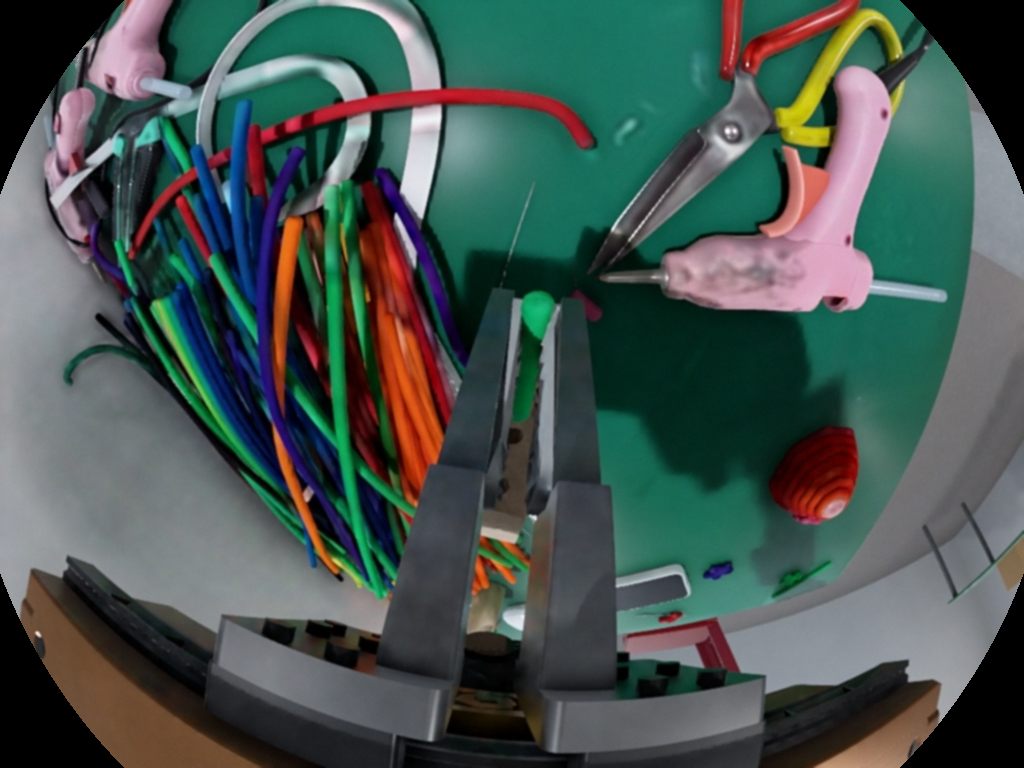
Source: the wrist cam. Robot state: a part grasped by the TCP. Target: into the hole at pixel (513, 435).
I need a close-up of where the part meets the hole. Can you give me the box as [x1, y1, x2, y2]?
[410, 340, 630, 560]
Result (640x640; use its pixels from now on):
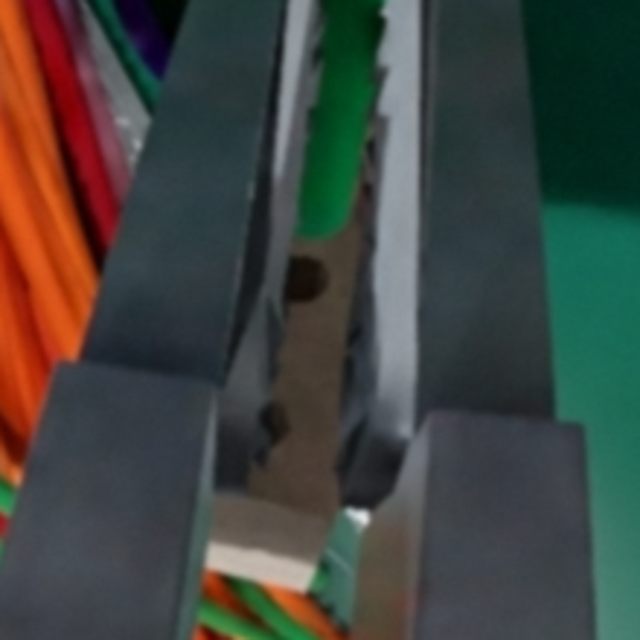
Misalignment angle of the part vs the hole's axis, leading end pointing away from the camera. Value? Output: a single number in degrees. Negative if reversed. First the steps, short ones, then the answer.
If it were straight, the part would be seen about 35° from end-on
It's seen about 29° from end-on
Its back end leans 35 - 29 = 6° closer to the camera, so its leading end points farther from the camera
Answer: 6
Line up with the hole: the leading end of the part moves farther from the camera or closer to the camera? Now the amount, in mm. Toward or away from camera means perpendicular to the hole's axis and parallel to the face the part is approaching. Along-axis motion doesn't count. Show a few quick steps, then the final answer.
Leading end at (315, 218), hole at (300, 278)
Gap along the axis ≈ 26.5 mm
Pushed straight in, it lands at (289, 344)
Its miss has a component of 66.3 px closer to the camera
Scale that way ≈ 7.24 px/mm
Offset = 66.3 / 7.24 = 9.2 mm
Answer: 9.2 mm farther
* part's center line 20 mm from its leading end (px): (336, 100)
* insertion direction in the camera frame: [-0.10, 0.62, 0.78]
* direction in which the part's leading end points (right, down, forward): [-0.07, 0.55, 0.83]
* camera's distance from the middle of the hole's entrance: 13.4 cm
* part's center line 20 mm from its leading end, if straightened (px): (342, 84)
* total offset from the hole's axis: 9.2 mm
